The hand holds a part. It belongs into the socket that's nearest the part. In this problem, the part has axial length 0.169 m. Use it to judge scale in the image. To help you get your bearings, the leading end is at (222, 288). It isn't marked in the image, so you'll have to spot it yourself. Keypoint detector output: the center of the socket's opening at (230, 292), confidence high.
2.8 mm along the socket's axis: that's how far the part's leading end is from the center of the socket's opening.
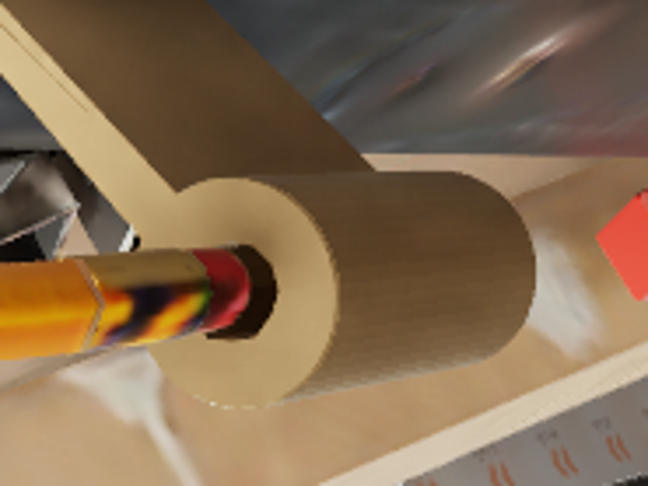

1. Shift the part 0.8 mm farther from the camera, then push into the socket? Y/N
No. Swing the part's tail end 5° closer to the camera, pivoting on its leading end. Then make that move, and push it straight in.
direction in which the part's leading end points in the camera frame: [0.65, 0.03, 0.76]
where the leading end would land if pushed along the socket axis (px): (237, 286)
